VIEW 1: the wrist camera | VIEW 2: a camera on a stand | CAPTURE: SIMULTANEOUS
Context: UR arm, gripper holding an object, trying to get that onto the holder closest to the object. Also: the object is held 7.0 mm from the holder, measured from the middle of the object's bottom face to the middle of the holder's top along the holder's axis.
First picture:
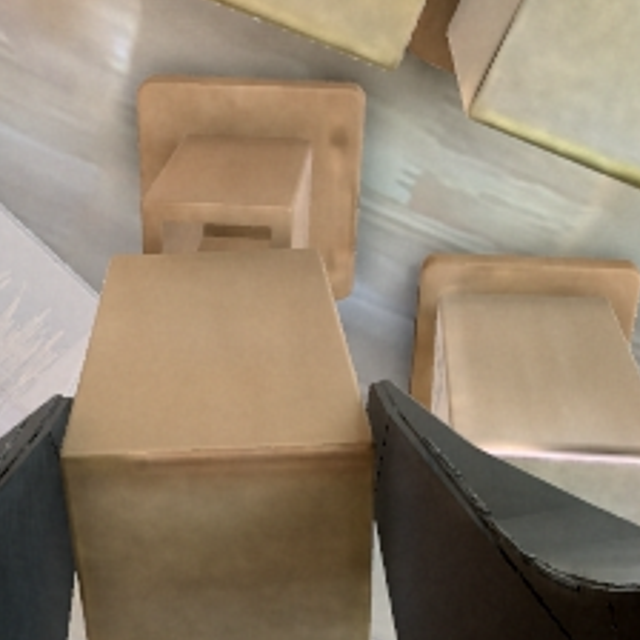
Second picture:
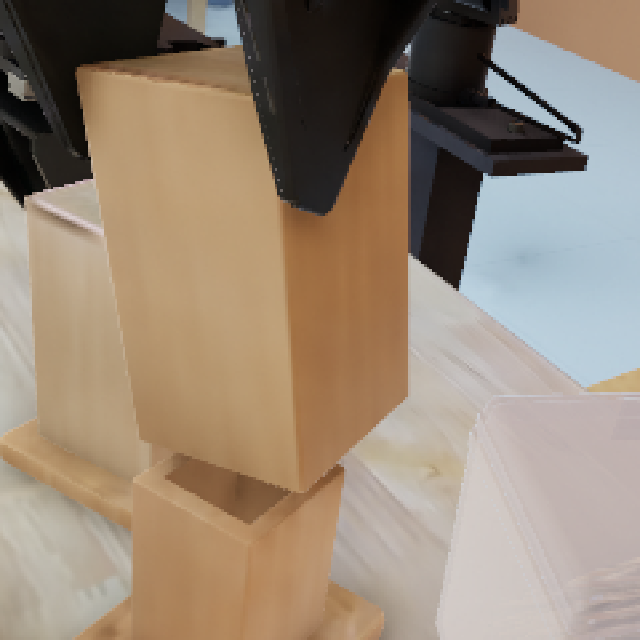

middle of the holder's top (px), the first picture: (216, 274)
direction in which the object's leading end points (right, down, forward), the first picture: [-0.04, -0.47, 0.88]
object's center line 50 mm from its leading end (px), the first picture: (223, 473)
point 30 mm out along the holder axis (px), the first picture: (191, 337)
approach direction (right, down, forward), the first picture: [0.12, -0.50, 0.86]
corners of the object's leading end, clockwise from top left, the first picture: (108, 255), (320, 245), (321, 430), (128, 440)
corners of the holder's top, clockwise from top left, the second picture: (128, 478), (239, 410), (349, 467), (251, 548)
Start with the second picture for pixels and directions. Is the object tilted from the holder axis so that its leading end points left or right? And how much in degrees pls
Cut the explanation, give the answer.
right, 8.5 degrees
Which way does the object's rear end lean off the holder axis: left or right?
left
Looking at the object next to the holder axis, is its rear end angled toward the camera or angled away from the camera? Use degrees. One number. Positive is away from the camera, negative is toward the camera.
4.3
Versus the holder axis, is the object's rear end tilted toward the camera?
no
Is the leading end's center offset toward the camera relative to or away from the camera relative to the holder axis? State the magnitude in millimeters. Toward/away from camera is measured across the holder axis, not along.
away, 11.7 mm
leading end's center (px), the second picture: (283, 415)
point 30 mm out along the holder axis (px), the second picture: (254, 358)
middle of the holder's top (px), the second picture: (244, 472)
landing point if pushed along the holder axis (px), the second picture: (280, 439)
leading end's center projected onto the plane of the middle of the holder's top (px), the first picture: (225, 333)
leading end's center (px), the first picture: (220, 347)
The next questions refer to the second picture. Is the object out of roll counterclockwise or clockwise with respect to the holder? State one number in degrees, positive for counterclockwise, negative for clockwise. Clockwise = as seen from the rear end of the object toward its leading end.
2.7
